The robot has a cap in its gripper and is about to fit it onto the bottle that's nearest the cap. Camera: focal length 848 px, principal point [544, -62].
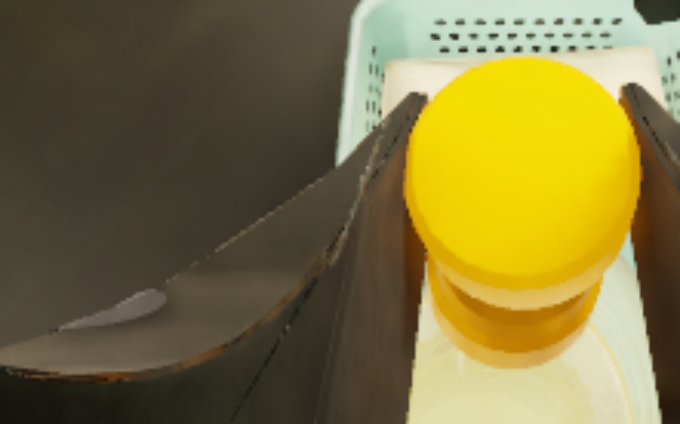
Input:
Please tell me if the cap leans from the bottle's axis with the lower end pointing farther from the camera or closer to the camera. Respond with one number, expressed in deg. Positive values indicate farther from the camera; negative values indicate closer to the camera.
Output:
9

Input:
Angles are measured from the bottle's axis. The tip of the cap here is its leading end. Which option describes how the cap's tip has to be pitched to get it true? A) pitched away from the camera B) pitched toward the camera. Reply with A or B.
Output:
B

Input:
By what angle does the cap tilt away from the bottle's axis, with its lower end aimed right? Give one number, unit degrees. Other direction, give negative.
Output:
4

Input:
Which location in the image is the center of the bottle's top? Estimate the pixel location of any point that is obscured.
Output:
[518, 242]

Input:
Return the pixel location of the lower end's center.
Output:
[525, 193]

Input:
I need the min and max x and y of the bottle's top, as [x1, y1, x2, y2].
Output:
[437, 167, 599, 327]

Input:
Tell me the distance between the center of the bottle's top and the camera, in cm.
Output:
15.2 cm

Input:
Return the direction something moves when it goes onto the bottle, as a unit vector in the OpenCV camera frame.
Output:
[-0.08, 0.66, 0.74]

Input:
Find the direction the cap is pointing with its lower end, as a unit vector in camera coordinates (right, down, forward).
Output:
[0.01, 0.55, 0.84]

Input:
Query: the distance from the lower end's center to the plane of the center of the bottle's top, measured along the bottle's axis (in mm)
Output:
19 mm

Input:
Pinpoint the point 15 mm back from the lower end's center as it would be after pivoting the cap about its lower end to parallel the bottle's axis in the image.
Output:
[532, 146]

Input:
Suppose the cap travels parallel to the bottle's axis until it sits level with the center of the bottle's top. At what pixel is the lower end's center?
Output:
[517, 243]

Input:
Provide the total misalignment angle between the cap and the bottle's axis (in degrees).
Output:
10°
